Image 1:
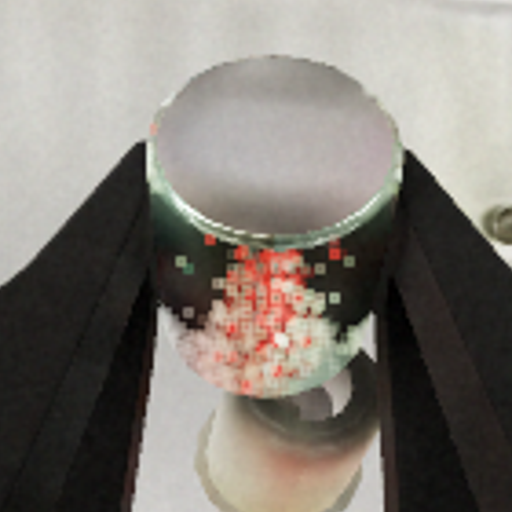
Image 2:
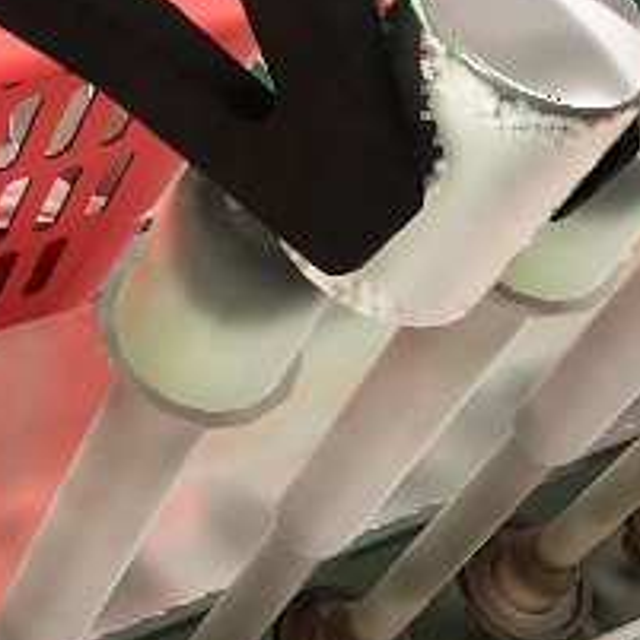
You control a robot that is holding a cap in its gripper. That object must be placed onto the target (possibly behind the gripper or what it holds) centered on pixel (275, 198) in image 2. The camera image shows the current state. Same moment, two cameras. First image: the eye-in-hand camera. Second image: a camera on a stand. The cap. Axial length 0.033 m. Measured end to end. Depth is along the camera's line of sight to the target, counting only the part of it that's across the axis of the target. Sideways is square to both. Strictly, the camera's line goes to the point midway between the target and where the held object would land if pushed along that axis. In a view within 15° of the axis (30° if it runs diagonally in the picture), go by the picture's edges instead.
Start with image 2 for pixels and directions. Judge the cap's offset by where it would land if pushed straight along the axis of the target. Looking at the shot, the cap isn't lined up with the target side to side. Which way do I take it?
Left
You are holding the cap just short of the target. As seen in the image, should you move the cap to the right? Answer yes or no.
No
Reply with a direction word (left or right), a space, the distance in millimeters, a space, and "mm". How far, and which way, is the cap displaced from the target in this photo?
right 10.5 mm
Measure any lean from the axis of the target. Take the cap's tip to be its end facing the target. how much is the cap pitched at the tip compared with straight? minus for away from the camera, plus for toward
+5°
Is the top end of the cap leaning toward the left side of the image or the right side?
Right side
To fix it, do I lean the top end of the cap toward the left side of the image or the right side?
Left side
